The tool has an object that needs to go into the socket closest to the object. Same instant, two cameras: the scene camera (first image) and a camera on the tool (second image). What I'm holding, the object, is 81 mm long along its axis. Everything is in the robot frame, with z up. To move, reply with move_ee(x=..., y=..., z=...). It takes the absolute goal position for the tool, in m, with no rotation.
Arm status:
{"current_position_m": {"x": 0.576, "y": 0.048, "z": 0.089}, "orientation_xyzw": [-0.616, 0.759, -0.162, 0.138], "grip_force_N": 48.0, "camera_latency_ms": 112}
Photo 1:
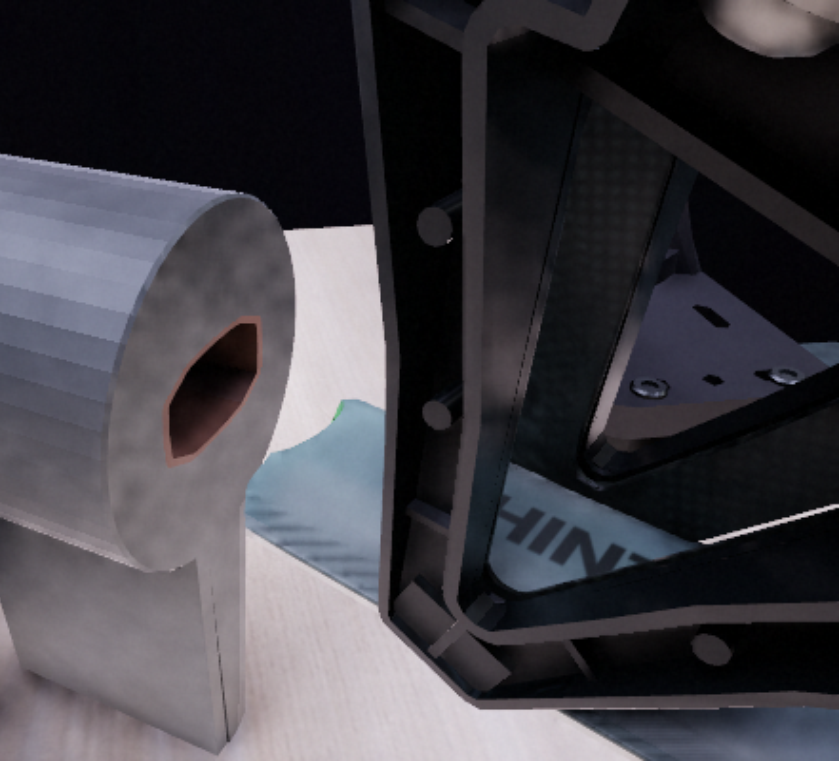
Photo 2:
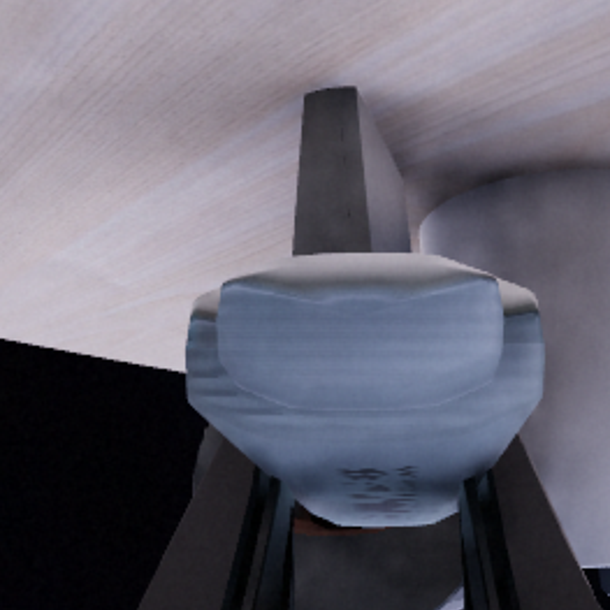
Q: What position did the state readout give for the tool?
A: {"x": 0.576, "y": 0.048, "z": 0.089}

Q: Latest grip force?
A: 48.0 N

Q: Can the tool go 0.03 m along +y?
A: move_ee(x=0.576, y=0.078, z=0.089)
